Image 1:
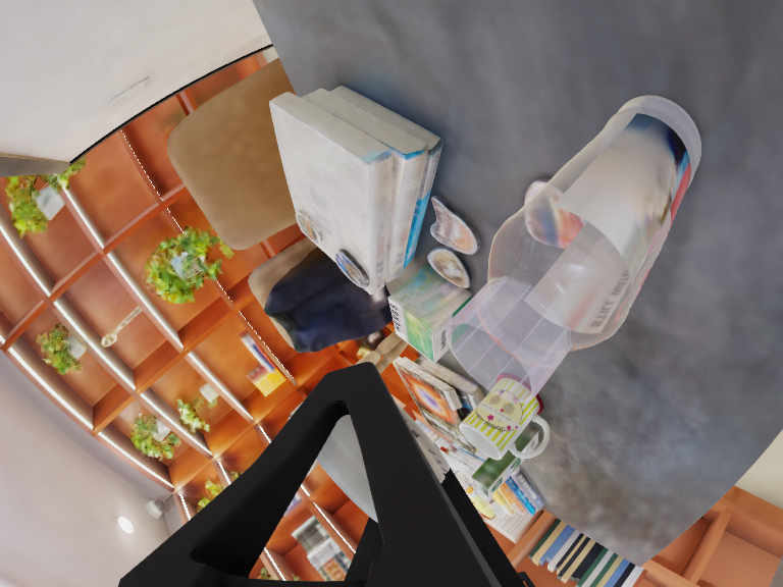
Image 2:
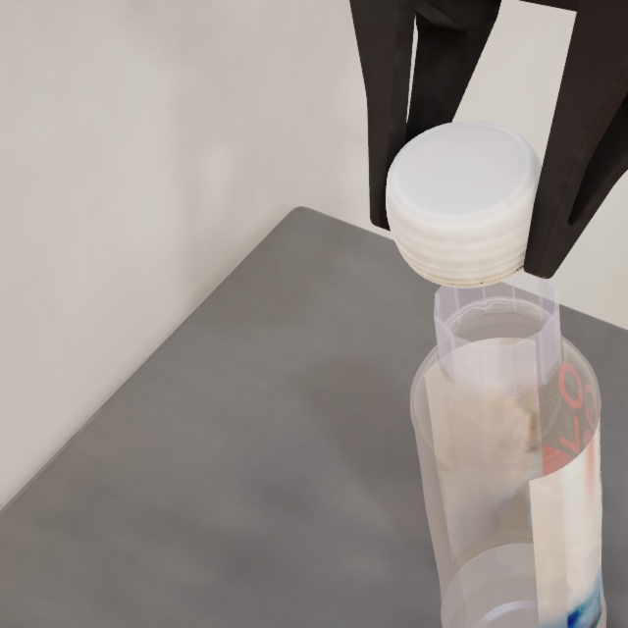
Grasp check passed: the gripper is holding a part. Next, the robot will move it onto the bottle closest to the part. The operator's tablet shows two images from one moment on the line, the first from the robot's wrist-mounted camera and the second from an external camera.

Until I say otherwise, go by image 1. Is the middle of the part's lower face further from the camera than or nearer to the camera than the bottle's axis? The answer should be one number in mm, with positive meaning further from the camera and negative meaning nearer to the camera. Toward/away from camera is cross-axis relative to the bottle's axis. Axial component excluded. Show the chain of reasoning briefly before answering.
Image 1: leading end at [403, 423], bottle at [488, 364]
Image 2: leading end at [472, 235], bottle at [496, 302]
Let g be the gap along the axis, d the offset away from image 1's camera, and s the offset to the right in image 1
s ≈ -6.1 mm
In image 1 it looks 29.2 mm out along the axis: 0.91 g + 0.41 d + 0.01 s = 29.2
In image 2 it looks 18.4 mm out along the axis: 0.69 g - 0.67 d + 0.26 s = 18.4
Solving: g = 31.1 mm, d = 2.2 mm
Answer: 2.2
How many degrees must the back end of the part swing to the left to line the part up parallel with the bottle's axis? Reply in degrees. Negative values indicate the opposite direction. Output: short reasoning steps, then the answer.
Leading end at [403, 423]
20 mm back along its center line: [352, 468]
If it were straight, that would be at [354, 471]
The difference has a component of 3.3 px to the left
At about 3.49 px/mm, that's 3.3 / 3.49 = 0.9 mm
Its back end leans asin(0.9 / 20) = 3° that way, so its leading end points to the right
Answer: -3
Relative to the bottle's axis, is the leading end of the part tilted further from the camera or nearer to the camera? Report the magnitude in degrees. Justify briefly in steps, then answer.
If it were straight, the part would be seen about 81° from end-on
It's seen about 83° from end-on
Its back end leans 83 - 81 = 2° further from the camera, so its leading end points nearer to the camera
Answer: Nearer, 2°
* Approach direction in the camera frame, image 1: [0.70, -0.61, 0.36]
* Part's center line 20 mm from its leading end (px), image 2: [463, 181]
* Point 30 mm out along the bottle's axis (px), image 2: [489, 225]
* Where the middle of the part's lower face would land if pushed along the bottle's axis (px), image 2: [479, 315]
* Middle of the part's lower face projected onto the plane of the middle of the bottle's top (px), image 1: [472, 353]
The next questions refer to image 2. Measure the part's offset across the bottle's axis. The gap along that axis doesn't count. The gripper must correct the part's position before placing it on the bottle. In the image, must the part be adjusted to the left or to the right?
To the right
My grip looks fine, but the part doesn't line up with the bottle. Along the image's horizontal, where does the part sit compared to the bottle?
To the left of it.
